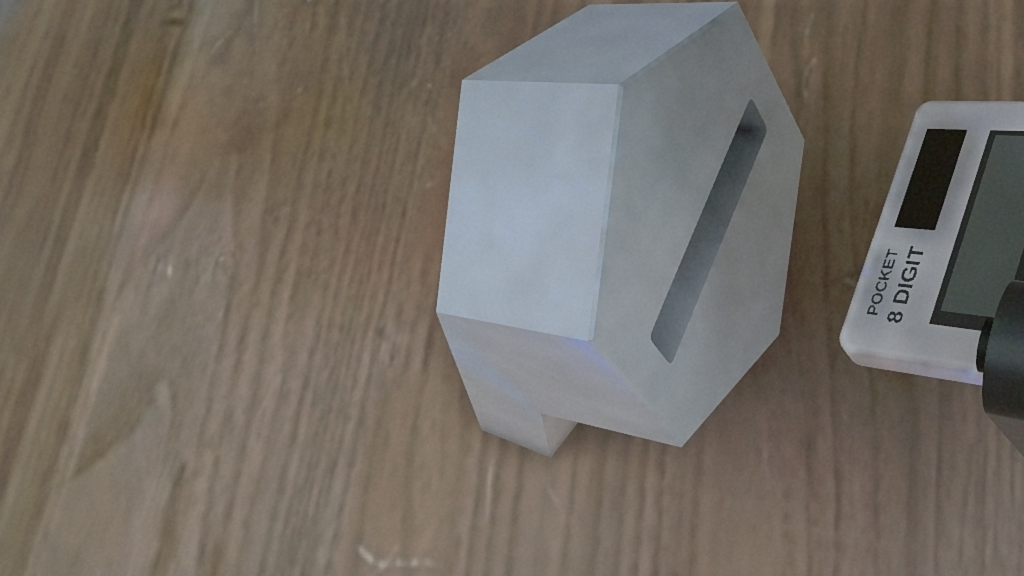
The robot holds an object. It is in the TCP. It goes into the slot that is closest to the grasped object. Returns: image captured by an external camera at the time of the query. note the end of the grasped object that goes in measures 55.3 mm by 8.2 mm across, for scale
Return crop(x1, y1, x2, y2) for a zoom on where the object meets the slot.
crop(504, 0, 1024, 520)
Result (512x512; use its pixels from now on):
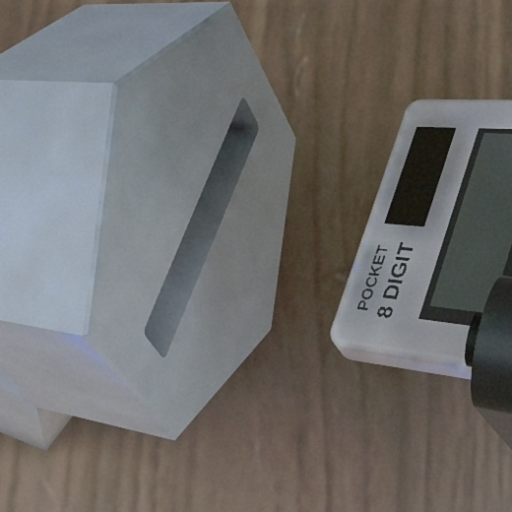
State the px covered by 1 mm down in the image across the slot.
4.8
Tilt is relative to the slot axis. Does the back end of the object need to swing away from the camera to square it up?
Yes
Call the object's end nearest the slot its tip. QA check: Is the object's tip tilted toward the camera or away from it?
The tip is tilted 4° away from the camera.
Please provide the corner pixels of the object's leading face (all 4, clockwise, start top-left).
(407,98), (418,120), (339,357), (324,339)
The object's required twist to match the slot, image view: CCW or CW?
CW
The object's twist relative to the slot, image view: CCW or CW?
CCW
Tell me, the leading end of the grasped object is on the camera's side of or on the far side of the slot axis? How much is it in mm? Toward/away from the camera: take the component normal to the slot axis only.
far side, 8.3 mm
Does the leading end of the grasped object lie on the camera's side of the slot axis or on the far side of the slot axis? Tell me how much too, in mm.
far side, 8.3 mm
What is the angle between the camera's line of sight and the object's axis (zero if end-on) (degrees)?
66°
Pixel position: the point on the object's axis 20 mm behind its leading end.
(477,232)
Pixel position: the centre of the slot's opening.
(204,224)
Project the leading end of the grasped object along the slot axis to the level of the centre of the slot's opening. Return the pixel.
(225,209)
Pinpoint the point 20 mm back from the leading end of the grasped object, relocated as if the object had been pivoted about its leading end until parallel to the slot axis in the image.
(479,235)
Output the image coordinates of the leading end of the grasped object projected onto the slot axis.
(356,240)
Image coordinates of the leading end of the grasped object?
(374,225)
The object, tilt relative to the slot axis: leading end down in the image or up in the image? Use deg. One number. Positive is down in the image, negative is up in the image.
1
